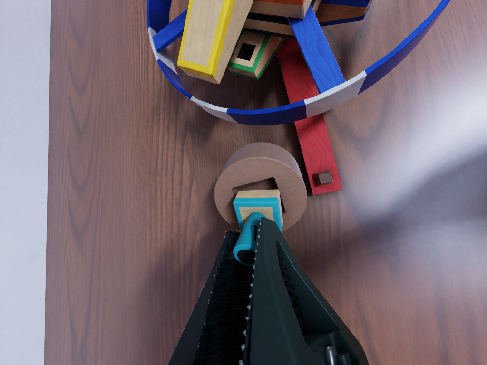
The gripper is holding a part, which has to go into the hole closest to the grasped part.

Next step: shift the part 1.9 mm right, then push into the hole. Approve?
No. That move goes the wrong way. Tilt the part's tail end 6° right and 4° closer to the camera, pivoting on its leading end. Twist it 10° counterclockwise, as seen from its tail end. Shift the part 1.9 mm left. Then slide it straight in.
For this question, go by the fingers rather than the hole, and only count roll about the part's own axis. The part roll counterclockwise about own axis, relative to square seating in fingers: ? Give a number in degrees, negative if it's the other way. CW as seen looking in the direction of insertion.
-27
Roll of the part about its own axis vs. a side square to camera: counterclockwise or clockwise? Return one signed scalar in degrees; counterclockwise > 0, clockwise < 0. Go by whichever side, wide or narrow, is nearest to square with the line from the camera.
+20
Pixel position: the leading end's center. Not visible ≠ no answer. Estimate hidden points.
(261, 206)
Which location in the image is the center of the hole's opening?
(259, 201)
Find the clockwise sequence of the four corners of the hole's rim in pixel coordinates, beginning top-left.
(231, 188), (274, 176), (286, 213), (246, 221)
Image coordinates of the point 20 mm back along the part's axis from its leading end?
(256, 223)
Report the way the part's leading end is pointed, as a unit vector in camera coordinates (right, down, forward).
[0.24, -0.52, 0.82]
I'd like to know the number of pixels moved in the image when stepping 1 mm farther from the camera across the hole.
1.0
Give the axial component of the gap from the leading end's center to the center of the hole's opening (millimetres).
5.4
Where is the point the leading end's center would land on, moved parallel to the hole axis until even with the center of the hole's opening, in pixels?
(261, 202)
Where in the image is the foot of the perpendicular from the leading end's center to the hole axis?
(258, 204)
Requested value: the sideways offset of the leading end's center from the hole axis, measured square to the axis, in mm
2.1
